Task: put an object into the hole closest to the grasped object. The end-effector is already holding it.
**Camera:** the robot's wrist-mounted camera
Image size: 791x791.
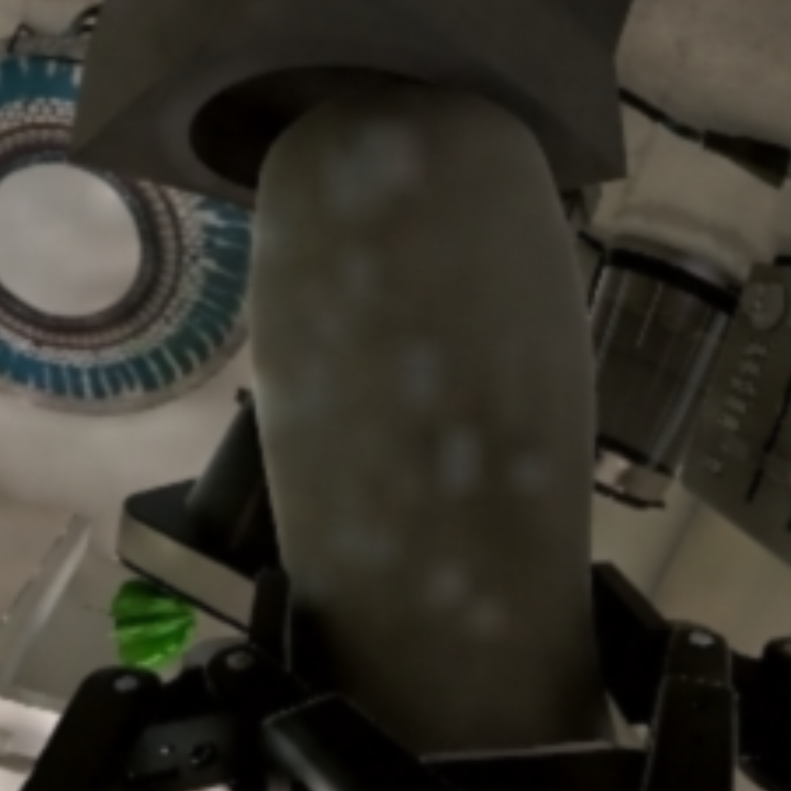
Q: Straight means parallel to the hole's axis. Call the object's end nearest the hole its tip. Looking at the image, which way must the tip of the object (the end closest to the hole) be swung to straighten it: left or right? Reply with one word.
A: right

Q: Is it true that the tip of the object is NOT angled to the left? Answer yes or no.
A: no

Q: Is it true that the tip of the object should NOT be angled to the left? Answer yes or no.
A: yes

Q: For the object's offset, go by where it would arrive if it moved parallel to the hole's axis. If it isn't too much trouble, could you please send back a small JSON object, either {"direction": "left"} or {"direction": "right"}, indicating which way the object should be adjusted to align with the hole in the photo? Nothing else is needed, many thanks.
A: {"direction": "left"}

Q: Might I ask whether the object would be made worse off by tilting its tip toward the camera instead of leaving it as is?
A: No
